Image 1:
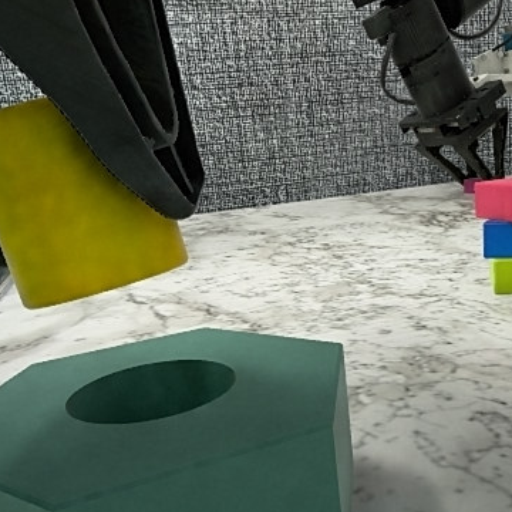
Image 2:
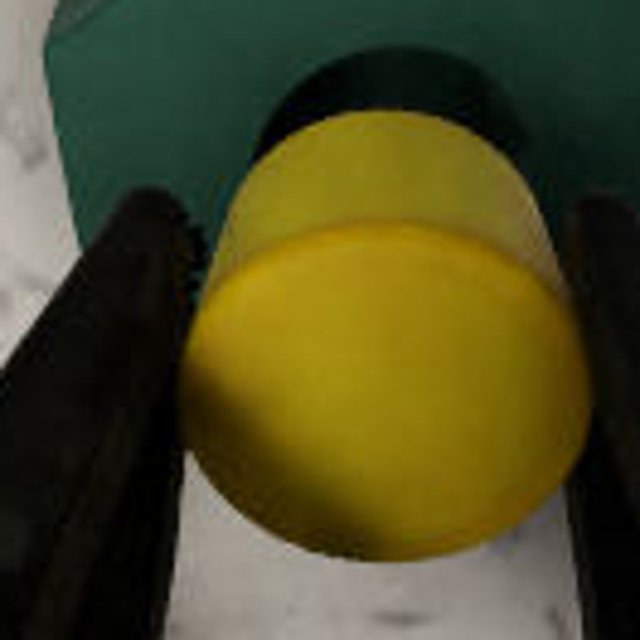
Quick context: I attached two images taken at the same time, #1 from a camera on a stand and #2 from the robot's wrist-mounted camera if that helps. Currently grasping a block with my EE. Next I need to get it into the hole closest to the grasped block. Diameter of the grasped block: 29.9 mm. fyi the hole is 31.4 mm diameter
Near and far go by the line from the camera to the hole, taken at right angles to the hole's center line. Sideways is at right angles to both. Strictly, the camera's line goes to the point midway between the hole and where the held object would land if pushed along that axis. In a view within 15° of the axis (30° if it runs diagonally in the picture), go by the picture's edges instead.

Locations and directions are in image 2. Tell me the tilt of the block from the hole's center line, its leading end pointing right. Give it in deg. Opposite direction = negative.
+9
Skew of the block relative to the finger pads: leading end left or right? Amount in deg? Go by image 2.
0°
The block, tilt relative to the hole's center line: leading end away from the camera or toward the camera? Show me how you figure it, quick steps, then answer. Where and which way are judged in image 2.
Leading end at [384, 253]
30 mm back along its center line: [385, 406]
If it were straight, that would be at [462, 413]
The difference has a component of 35.2 px toward the camera
At about 11.02 px/mm, that's 35.2 / 11.02 = 3.2 mm
Its tail end leans asin(3.2 / 30) = 6° that way, so its leading end points away from the camera
Answer: away
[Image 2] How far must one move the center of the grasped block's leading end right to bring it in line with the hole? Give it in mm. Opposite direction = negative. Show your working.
Leading end at [384, 253], hole at [394, 180]
Gap along the axis ≈ 20.1 mm
Pushed straight in, it lands at [350, 180]
Its miss has a component of 39.2 px left
Scale that way ≈ 9.11 px/mm
Offset = 39.2 / 9.11 = 4.3 mm
Answer: +4.3
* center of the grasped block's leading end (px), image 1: [110, 285]
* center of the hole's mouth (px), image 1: [153, 388]
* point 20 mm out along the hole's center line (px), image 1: [134, 285]
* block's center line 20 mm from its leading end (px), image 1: [72, 177]
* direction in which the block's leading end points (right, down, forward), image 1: [0.26, 0.94, 0.21]
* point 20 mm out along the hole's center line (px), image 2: [435, 252]
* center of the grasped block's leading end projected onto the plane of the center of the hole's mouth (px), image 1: [130, 387]
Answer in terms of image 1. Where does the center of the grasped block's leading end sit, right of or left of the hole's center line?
left
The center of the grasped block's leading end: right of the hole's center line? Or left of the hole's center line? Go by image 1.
left
